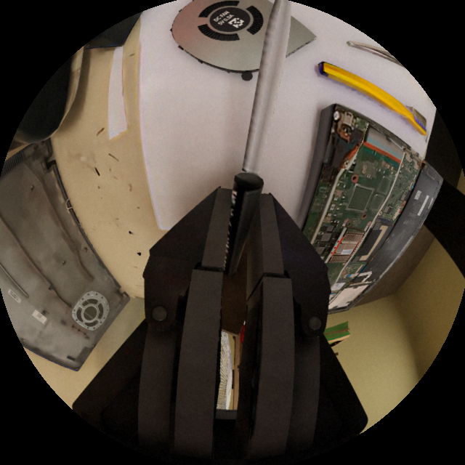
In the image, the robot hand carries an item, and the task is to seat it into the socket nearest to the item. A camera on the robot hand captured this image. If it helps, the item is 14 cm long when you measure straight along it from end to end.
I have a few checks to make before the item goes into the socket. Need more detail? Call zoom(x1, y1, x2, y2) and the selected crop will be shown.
zoom(190, 220, 290, 320)
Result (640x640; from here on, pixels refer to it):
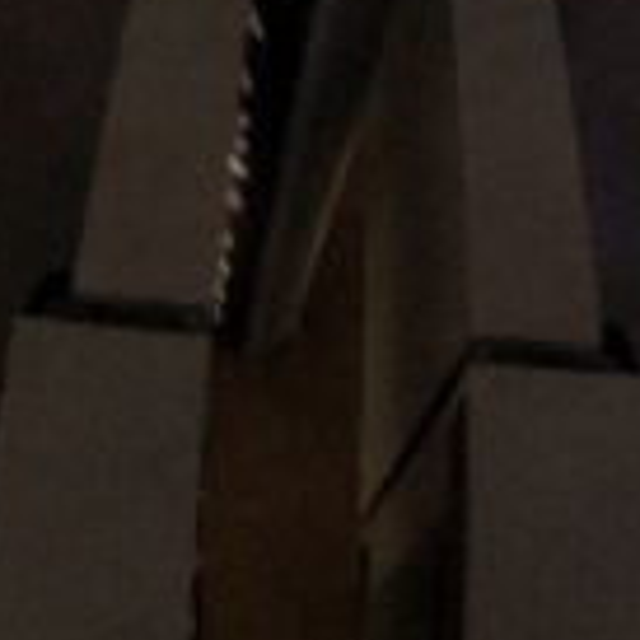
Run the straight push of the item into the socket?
Yes. It's lined up and straight, so slide it straight in.
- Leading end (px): (248, 309)
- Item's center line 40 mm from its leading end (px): (299, 75)
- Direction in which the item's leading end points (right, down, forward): [-0.11, 0.62, 0.78]
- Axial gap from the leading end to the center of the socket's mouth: 0.7 mm
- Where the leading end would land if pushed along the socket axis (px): (248, 312)
